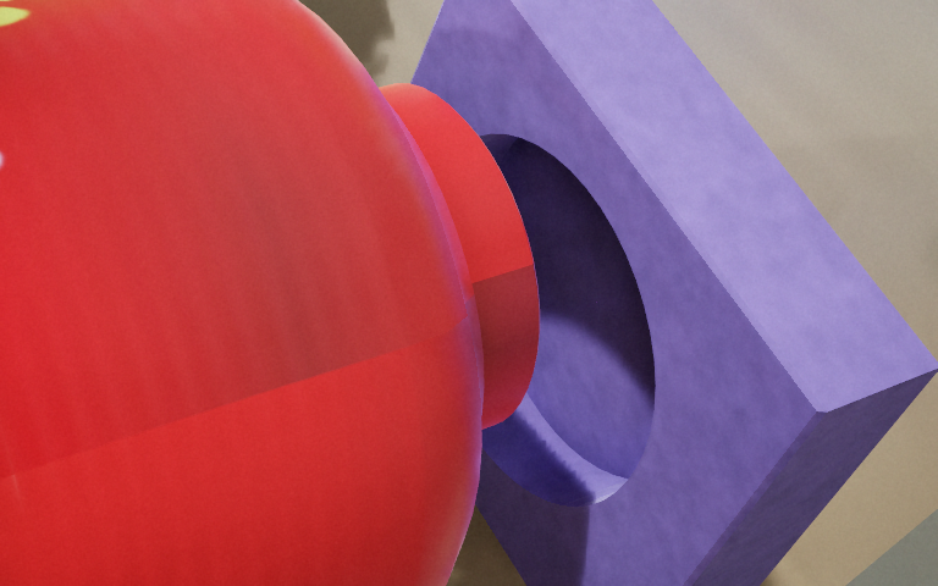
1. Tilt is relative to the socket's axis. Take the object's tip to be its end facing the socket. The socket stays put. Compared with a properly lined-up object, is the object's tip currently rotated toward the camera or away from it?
The tip is rotated 2.9° toward the camera.
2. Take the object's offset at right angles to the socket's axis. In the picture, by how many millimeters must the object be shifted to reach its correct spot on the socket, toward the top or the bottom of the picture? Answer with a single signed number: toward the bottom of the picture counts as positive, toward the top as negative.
+14.2 mm
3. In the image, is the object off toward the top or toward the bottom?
Top
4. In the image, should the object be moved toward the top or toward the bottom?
Bottom
